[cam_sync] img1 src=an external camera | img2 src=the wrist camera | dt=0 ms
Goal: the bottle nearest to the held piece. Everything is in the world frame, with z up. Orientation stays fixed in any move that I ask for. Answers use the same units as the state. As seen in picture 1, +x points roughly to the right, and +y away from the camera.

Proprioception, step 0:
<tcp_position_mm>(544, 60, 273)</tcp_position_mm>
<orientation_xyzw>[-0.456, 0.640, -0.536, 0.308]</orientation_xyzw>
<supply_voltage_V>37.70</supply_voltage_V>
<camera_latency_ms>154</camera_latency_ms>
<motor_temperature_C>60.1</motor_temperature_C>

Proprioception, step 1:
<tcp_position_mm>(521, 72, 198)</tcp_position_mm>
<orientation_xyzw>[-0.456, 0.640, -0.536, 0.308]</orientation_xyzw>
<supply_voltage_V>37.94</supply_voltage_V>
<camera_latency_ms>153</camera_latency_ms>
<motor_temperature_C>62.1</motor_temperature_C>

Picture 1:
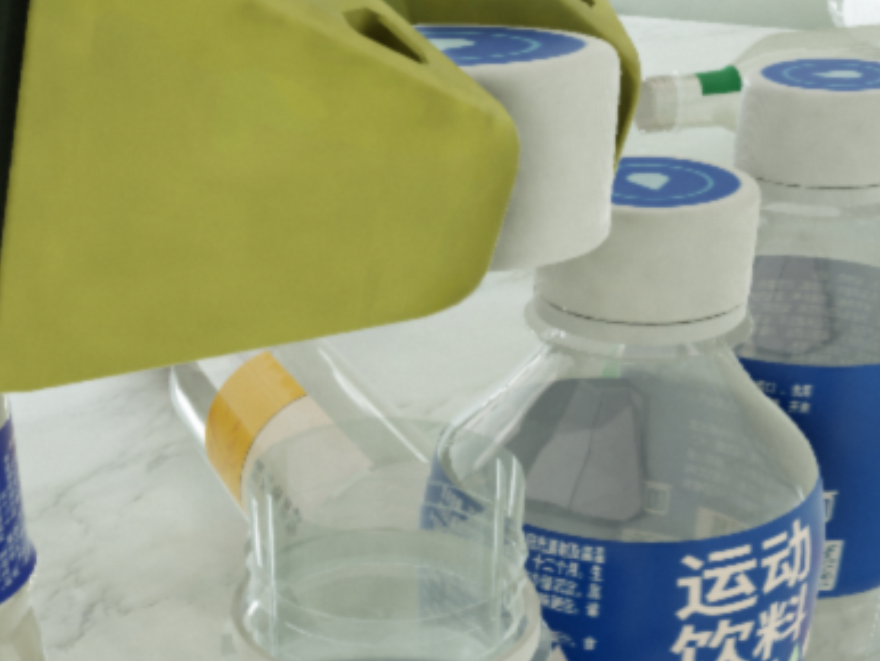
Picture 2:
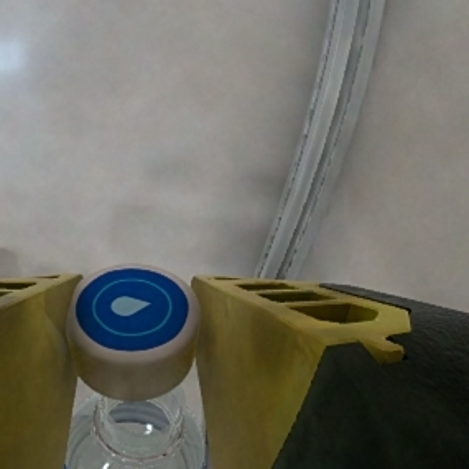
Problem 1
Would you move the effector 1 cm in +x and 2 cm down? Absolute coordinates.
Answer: (531, 72, 178)
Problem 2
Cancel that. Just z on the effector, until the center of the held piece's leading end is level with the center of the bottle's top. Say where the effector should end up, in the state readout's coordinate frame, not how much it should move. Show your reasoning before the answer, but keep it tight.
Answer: Now at (521, 72, 198)
Move by (0, 0, -23)
x: 521 + 0 = 521
y: 72 + 0 = 72
z: 198 - 23 = 175
=> (521, 72, 175)
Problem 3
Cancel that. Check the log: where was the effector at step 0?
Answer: (544, 60, 273)
